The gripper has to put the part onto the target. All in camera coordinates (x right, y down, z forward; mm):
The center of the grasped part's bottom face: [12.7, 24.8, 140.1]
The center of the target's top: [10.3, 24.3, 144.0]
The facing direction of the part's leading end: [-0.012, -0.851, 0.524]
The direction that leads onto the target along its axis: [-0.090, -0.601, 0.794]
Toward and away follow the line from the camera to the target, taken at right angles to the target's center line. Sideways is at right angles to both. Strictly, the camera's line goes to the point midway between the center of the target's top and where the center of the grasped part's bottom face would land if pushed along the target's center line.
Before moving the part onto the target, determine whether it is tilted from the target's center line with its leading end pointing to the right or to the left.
Right
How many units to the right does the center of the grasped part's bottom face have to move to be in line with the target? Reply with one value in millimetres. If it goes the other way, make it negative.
-2.4
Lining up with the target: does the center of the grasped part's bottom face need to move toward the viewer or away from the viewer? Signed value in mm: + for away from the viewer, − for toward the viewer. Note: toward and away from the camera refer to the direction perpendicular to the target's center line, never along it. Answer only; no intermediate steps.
1.5
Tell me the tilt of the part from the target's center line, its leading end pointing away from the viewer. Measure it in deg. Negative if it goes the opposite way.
-20
